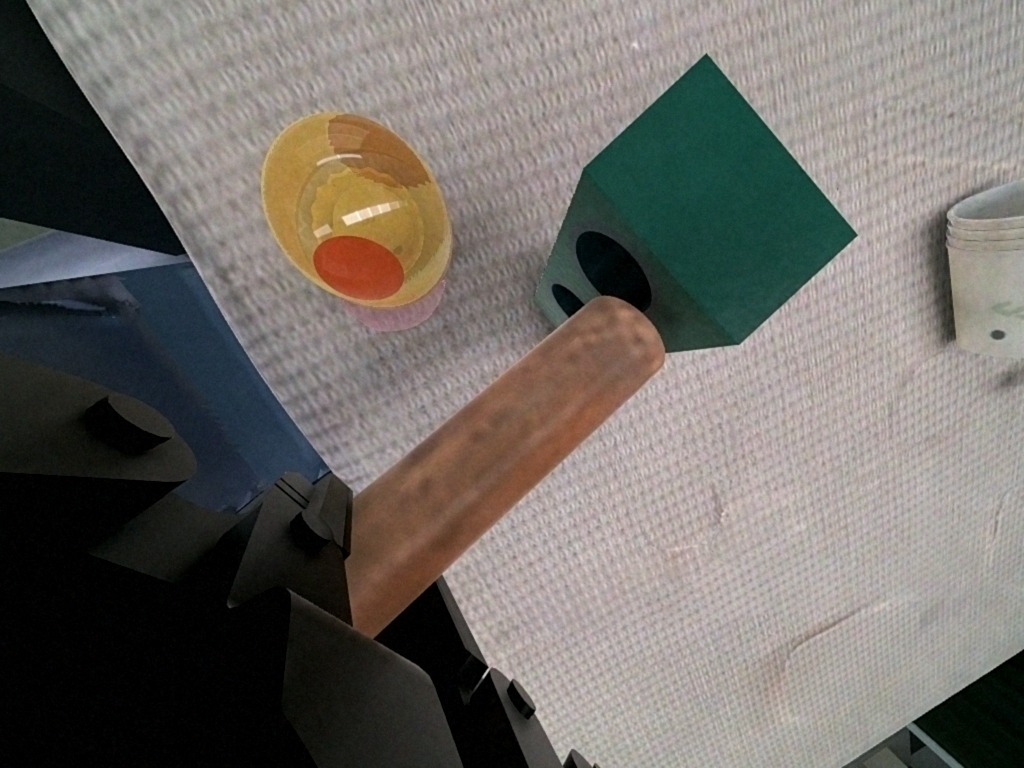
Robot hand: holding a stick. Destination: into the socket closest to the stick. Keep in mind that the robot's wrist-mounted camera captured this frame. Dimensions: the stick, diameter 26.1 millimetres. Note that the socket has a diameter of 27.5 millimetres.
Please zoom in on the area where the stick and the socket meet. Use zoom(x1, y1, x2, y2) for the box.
zoom(390, 100, 870, 580)
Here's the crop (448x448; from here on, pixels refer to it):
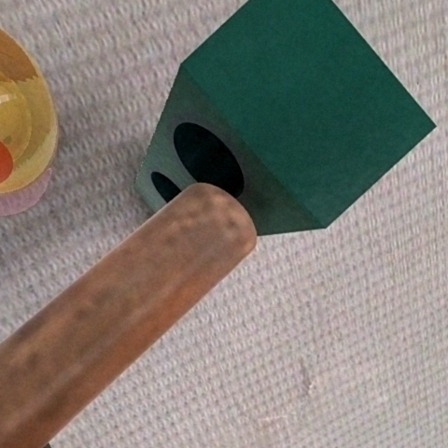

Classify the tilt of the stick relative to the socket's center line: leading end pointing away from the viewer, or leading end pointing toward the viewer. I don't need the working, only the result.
Away

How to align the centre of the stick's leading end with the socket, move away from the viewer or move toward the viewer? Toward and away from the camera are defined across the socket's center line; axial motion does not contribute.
Away

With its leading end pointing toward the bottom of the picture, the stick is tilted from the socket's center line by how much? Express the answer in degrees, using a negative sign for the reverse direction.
2

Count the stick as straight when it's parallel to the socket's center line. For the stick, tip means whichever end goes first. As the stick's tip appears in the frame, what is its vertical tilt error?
Tip tilted down

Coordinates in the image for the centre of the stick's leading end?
(218, 219)

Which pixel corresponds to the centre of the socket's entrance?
(206, 163)

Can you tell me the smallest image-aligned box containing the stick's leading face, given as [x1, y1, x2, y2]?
[184, 181, 258, 254]

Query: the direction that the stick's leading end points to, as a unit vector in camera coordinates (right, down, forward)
[0.75, -0.64, 0.16]

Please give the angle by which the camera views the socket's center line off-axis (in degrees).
64

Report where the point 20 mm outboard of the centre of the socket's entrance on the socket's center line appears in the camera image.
(156, 209)

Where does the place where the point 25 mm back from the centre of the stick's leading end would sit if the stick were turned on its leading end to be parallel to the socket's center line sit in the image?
(155, 278)

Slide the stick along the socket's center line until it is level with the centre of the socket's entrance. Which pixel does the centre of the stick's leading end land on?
(242, 197)

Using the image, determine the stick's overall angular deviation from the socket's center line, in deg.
10
